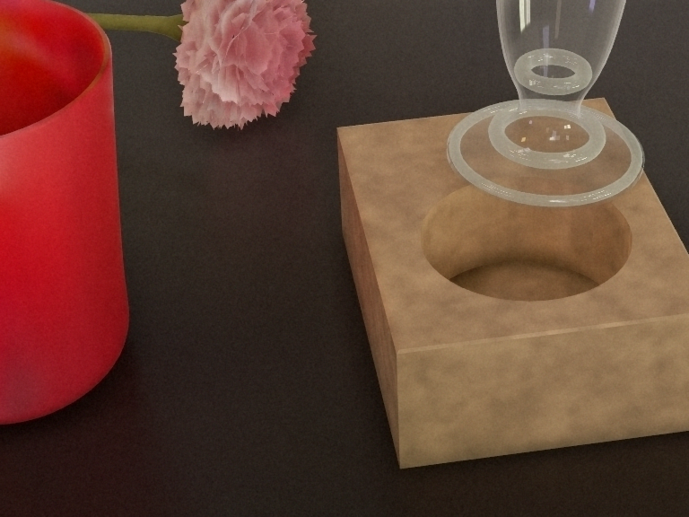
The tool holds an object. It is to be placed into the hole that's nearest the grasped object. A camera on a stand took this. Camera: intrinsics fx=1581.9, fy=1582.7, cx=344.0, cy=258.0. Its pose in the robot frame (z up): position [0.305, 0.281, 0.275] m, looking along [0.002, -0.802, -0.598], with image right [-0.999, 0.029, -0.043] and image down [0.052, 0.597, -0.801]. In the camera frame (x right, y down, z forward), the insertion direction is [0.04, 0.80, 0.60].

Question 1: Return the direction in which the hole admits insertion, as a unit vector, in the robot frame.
[0.00, 0.00, -1.00]

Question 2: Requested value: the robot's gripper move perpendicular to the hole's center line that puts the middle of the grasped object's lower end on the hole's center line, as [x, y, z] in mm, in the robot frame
[9.3, 33.6, 0.0]

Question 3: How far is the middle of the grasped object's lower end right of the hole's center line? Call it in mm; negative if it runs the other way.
+4

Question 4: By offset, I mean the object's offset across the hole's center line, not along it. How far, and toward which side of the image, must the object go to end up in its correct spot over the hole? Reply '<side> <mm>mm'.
left 4mm

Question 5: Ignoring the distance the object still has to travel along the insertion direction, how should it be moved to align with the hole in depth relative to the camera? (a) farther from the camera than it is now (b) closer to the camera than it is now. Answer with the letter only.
b

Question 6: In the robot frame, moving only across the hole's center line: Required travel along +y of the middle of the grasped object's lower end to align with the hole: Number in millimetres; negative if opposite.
+34

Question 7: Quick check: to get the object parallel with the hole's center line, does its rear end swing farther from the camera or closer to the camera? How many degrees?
Closer, 1°

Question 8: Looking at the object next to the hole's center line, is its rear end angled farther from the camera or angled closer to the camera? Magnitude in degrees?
Farther, 1°

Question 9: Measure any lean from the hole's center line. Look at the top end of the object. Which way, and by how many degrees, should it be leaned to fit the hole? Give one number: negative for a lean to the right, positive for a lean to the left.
+3°

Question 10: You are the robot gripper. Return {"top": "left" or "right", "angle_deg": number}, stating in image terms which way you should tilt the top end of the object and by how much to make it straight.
{"top": "left", "angle_deg": 3}
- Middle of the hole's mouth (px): [525, 235]
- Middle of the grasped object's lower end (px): [544, 155]
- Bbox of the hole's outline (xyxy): [419, 176, 632, 301]
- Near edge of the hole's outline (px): [522, 301]
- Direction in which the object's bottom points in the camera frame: [-0.01, 0.81, 0.59]
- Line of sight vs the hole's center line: 54°
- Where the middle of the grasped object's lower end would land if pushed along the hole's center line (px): [544, 161]
